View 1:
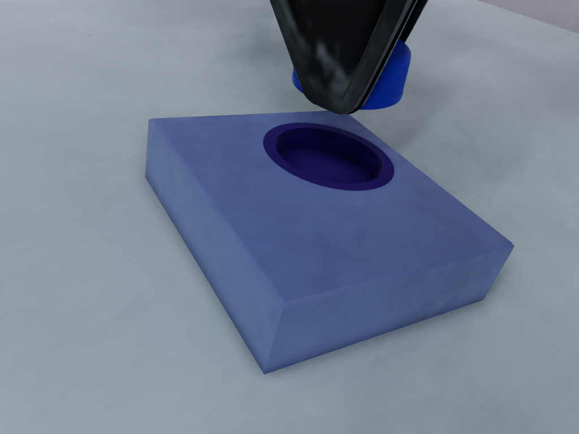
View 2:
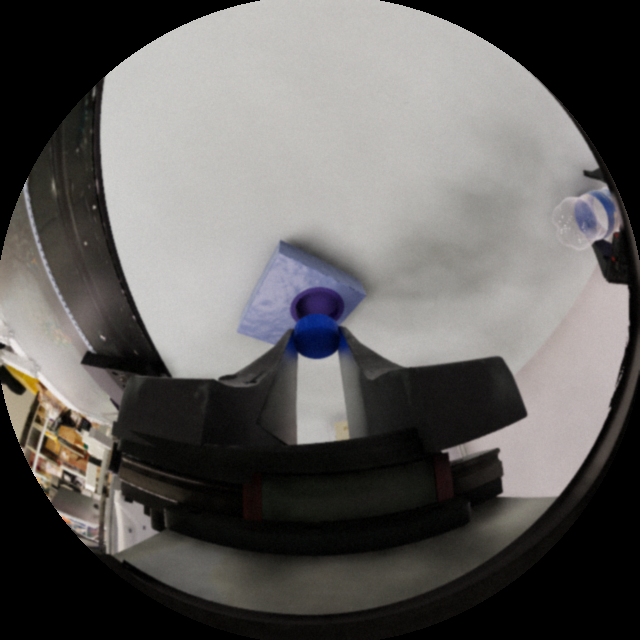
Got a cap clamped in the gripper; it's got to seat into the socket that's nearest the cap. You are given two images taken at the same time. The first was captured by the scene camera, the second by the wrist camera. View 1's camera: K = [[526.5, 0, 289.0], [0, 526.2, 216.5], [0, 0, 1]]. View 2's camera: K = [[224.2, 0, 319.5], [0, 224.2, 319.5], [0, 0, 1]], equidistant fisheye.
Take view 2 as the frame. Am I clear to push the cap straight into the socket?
Not yet. Tilt the cap's tail end 3.8 deg right and 4.3 deg away from the camera, pivoting on its leading end. Move the cap 0.27 cm right. Then slide it straight in.
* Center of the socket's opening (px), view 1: (329, 153)
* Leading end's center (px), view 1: (346, 85)
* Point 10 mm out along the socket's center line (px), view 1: (337, 123)
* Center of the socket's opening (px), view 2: (317, 309)
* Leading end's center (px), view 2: (316, 331)
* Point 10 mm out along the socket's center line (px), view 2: (318, 318)
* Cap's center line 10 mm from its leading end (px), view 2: (316, 342)
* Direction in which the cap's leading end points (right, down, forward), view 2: [-0.03, -0.63, 0.77]
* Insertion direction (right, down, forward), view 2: [-0.10, -0.68, 0.73]
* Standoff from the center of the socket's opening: 2.26 cm
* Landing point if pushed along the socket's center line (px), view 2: (313, 309)
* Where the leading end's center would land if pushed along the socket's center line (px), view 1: (326, 157)
